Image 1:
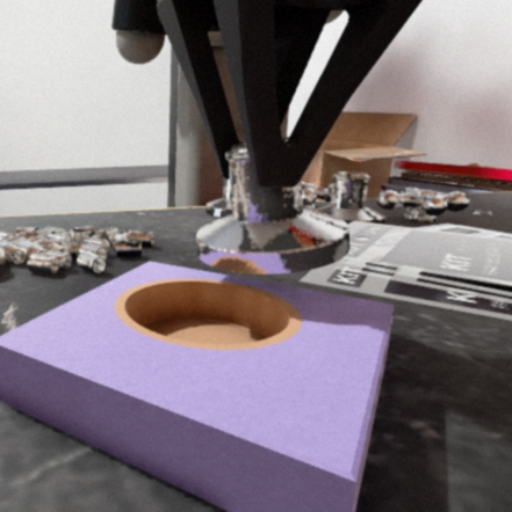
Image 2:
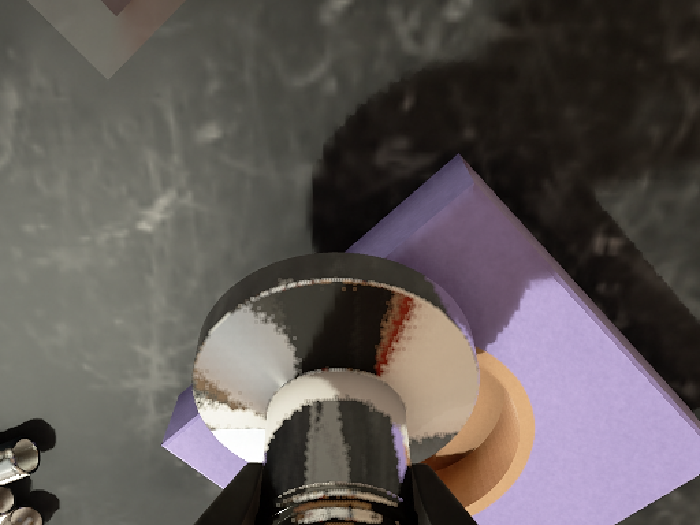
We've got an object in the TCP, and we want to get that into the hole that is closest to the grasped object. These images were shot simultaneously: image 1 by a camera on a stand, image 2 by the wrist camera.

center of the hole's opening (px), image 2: [405, 441]
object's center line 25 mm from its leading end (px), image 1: [265, 187]
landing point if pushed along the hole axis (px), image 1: [266, 284]
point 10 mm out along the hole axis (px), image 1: [204, 281]
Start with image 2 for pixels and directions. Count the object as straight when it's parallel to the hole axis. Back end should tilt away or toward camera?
toward
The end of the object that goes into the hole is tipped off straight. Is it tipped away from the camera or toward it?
toward
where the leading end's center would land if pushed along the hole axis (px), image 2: [336, 323]
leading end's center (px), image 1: [269, 247]
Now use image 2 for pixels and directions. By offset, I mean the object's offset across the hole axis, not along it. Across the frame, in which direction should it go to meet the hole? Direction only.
right
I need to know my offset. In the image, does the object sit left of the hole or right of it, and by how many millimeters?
Left of it, 14 mm
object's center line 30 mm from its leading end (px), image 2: [336, 491]
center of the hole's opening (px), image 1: [203, 307]
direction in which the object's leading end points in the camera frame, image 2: [-0.02, -0.58, 0.82]
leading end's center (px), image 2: [336, 365]
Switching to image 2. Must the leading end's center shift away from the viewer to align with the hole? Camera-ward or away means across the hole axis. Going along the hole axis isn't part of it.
yes
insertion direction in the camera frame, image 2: [-0.01, -0.45, 0.89]
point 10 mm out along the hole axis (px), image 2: [408, 470]
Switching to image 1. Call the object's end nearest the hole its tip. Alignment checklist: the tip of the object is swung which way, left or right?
right
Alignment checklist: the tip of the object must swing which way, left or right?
left
